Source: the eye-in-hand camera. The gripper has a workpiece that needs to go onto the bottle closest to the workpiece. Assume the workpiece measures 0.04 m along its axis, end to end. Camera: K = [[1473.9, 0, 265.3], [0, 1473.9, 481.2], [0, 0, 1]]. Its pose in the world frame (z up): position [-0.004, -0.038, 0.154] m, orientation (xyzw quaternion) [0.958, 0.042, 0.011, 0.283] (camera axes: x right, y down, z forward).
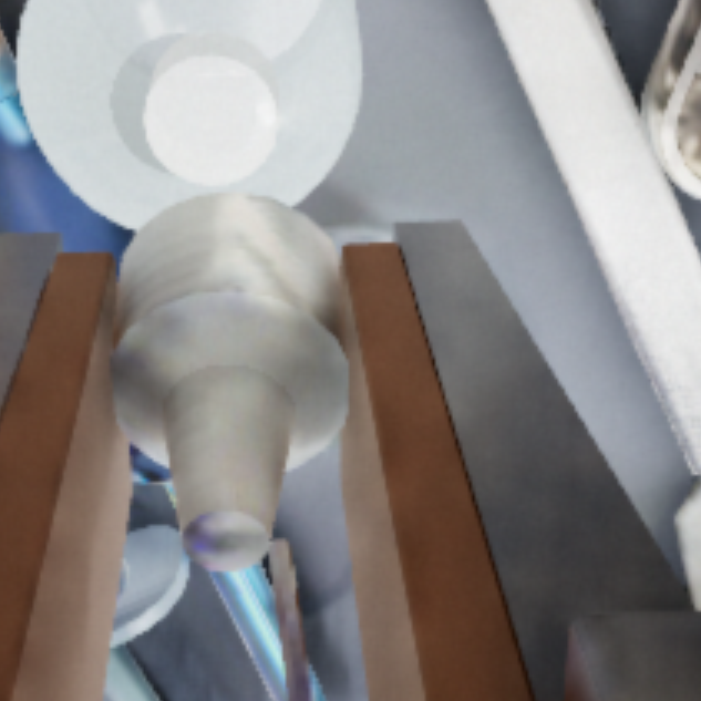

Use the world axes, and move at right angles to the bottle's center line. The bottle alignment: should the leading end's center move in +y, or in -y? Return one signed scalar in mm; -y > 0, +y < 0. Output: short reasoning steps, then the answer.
Move right ≈ -2.1 mm, along [1.00, 0.00, 0.00]
Move away from the camera ≈ -0.2 mm, along [0.00, -1.00, 0.00]
y: -2.1 × 0.0 + -0.2 × -1.0 = 0.2 mm
Final answer: -0.2
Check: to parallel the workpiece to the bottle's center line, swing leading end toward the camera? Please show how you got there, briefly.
Leading end at (232, 289)
20 mm back along its center line: (225, 544)
If it were straight, that would be at (222, 482)
The difference has a component of 66.2 px away from the camera
At about 18.0 px/mm, that's 66.2 / 18.0 = 3.7 mm
Its rear end leans asin(3.7 / 20) = 11° that way, so its leading end points toward the camera
Final answer: No
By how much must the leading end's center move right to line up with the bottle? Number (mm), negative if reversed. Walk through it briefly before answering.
Leading end at (232, 289), bottle at (211, 122)
Gap along the axis ≈ 26.9 mm
Pushed straight on, it lands at (240, 127)
Its miss has a component of 29.4 px right
Scale that way ≈ 13.95 px/mm
Offset = 29.4 / 13.95 = 2.1 mm
Final answer: -2.1
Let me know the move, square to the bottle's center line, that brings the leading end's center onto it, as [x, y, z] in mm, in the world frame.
[-2.1, 0.2, 0.0]
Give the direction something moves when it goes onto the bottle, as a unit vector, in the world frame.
[0.00, 0.00, -1.00]
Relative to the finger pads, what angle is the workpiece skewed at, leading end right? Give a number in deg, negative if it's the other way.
1
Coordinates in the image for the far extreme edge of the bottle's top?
(207, 186)
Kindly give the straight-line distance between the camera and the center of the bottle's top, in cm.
10.9 cm
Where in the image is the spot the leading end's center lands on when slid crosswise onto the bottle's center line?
(195, 283)
